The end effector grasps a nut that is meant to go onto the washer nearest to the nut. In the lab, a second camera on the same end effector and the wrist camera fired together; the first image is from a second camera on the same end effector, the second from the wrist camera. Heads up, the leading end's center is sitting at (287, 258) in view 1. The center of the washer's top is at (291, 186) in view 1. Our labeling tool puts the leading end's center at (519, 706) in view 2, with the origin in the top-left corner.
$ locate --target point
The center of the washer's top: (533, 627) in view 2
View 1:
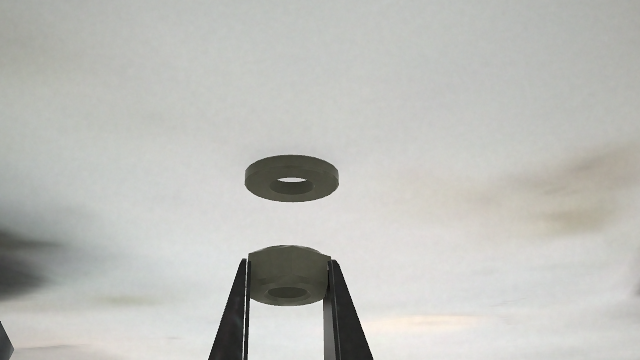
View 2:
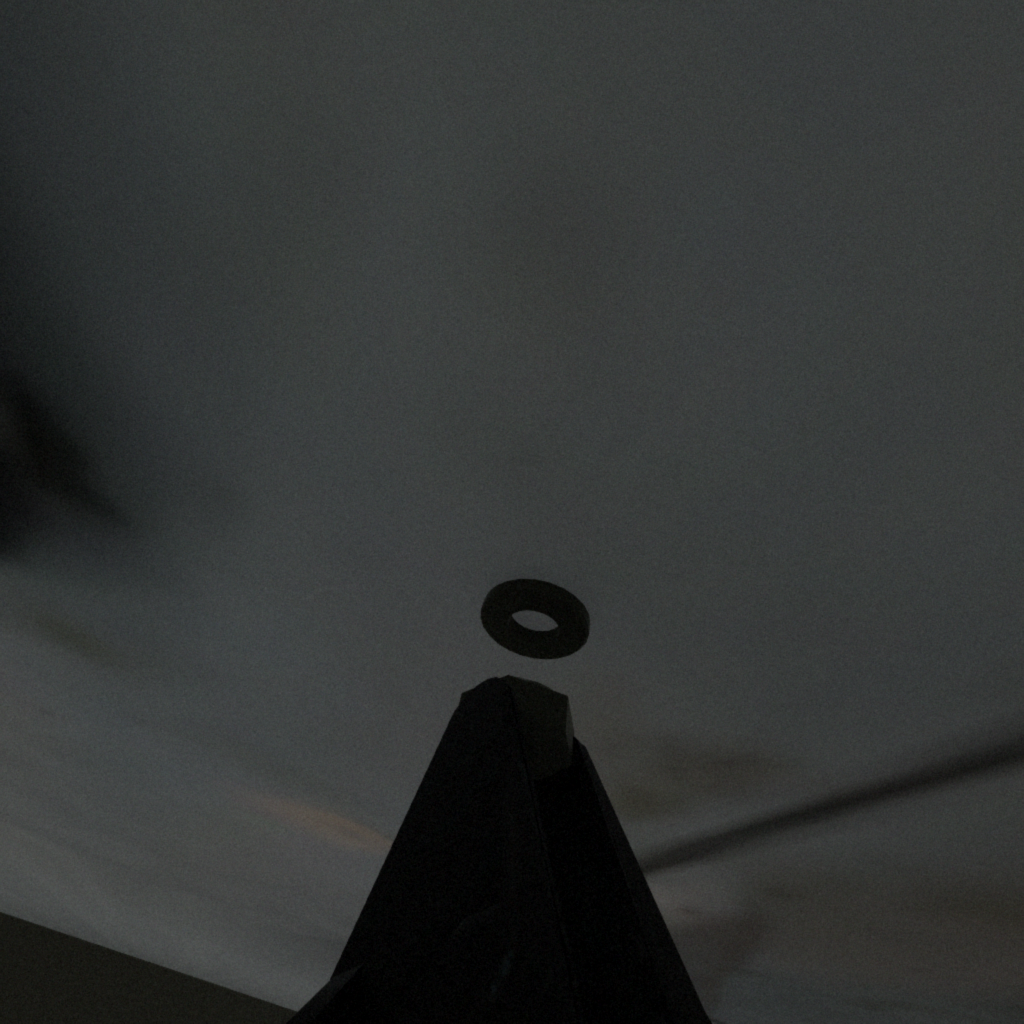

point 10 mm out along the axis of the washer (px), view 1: (291, 238)
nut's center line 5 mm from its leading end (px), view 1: (287, 286)
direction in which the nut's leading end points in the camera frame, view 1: [-0.01, -0.88, 0.47]
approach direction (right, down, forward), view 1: [-0.01, -0.92, 0.38]
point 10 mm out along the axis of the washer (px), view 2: (520, 683)
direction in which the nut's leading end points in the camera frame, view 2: [0.14, -0.59, 0.80]
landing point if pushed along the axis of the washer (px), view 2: (537, 622)
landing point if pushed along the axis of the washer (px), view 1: (288, 183)

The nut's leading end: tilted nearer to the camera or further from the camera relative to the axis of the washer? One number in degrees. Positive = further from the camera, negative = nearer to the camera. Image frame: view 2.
4

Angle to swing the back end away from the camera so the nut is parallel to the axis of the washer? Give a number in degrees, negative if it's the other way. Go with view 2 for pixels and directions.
4

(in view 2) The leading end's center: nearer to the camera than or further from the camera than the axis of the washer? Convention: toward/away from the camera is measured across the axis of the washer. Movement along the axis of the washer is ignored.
nearer

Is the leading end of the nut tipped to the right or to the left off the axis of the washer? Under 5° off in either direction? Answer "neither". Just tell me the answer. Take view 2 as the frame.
neither
